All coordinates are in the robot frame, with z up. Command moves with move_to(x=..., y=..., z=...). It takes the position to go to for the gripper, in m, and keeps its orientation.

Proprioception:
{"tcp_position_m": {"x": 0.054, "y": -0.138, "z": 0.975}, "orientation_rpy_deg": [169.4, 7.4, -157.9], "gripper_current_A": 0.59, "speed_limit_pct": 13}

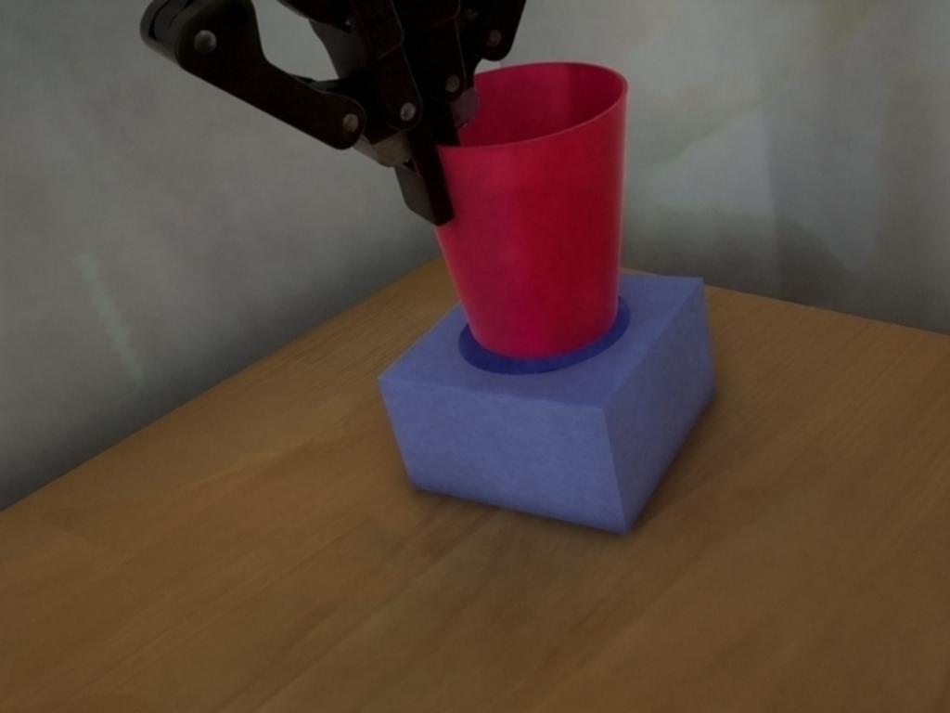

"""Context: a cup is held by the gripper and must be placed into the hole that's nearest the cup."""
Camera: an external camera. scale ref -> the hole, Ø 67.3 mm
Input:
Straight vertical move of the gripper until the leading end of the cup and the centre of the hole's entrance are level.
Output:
move_to(x=0.054, y=-0.138, z=0.971)

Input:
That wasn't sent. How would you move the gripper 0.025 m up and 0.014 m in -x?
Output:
move_to(x=0.040, y=-0.138, z=1.000)
